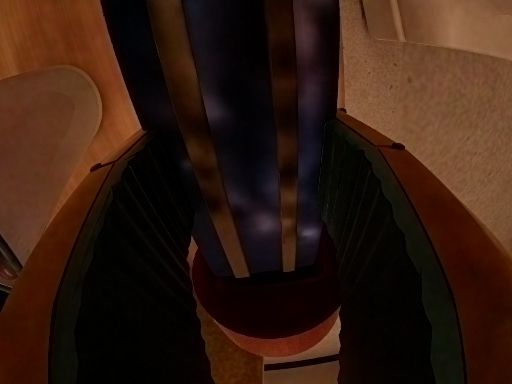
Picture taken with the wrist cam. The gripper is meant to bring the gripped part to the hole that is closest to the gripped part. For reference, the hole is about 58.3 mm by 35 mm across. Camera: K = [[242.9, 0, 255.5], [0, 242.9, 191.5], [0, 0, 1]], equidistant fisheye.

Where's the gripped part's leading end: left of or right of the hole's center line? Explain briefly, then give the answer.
Leading end at (262, 250), hole at (271, 257)
Gap along the axis ≈ 9.3 mm
Pushed straight in, it lands at (264, 259)
Its miss has a component of 7.4 px left
Scale that way ≈ 1.67 px/mm
Offset = 7.4 / 1.67 = 4.4 mm
Answer: Left

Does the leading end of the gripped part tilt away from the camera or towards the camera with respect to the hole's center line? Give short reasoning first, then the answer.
Leading end at (262, 250)
50 mm back along its center line: (252, 186)
If it were straight, that would be at (249, 181)
The difference has a component of 5.3 px towards the camera
At about 1.47 px/mm, that's 5.3 / 1.47 = 3.6 mm
Its rear end leans asin(3.6 / 50) = 4° that way, so its leading end points away from the camera
Answer: Away

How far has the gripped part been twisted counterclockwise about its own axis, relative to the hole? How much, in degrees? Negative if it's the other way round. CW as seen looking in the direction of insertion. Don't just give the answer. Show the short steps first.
Across its leading end, its midline runs from (215, 255) to (310, 243)
Matched to the hole, that would run from (215, 254) to (310, 244)
So it's rolled about 1° counterclockwise
Answer: 1

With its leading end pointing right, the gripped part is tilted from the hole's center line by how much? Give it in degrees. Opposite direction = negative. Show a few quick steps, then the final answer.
Leading end at (262, 250)
50 mm back along its center line: (252, 186)
If it were straight, that would be at (249, 181)
The difference has a component of 1.8 px right
At about 2.39 px/mm, that's 1.8 / 2.39 = 0.8 mm
Its rear end leans asin(0.8 / 50) = 1° that way, so its leading end points left
Answer: -1
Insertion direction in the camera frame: [0.13, 0.75, 0.65]
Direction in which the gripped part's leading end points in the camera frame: [0.11, 0.71, 0.70]
